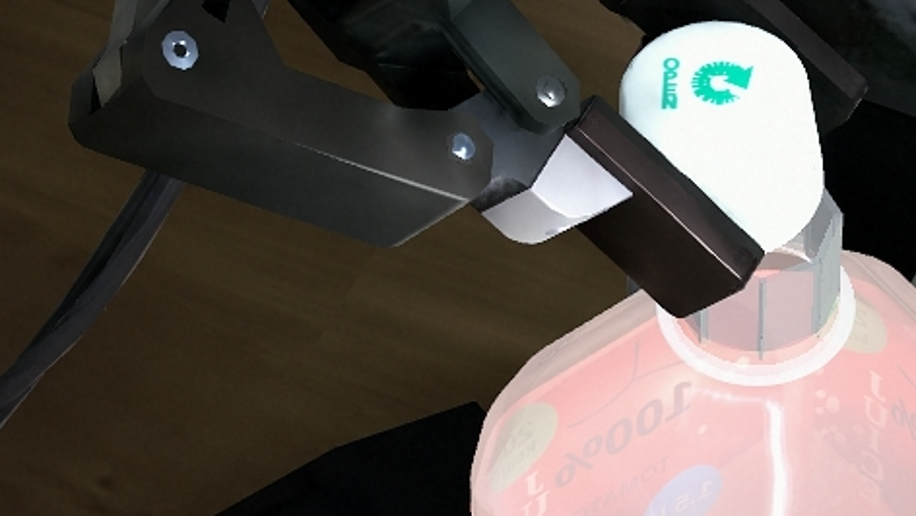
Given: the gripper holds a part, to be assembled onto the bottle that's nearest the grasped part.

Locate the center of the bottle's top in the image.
(757, 218)

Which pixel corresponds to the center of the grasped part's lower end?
(721, 184)

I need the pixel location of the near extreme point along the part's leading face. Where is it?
(719, 263)

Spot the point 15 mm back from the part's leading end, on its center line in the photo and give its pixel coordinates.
(716, 123)

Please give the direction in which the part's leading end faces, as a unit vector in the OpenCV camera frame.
[0.07, 0.63, 0.78]

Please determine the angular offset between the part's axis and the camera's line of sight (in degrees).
40

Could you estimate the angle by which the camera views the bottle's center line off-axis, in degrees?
40

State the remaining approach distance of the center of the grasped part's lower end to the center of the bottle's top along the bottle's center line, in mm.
5.7 mm

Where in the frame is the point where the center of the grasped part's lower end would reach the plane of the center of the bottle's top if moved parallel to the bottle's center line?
(721, 207)

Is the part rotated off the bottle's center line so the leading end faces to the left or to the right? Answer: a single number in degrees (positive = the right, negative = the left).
4

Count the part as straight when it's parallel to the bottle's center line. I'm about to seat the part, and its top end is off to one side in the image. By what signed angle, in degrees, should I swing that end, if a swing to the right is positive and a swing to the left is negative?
4°

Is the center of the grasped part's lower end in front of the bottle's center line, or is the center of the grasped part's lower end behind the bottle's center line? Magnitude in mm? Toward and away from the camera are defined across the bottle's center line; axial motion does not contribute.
2.2 mm behind

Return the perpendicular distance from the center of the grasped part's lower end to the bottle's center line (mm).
6.3
